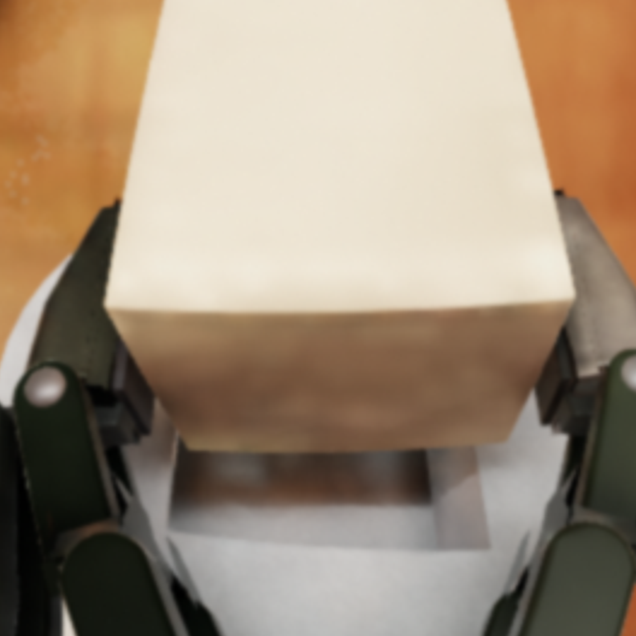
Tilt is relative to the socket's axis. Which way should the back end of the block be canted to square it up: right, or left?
It should be canted right.
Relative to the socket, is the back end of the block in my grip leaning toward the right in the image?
No
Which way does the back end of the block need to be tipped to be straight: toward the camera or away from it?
The back end needs to be tipped away from the camera.
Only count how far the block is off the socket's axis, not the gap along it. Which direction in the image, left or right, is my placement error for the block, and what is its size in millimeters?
Left, 4 mm
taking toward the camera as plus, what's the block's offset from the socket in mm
-12 mm
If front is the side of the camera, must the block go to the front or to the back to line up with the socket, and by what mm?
To the front, 12 mm.
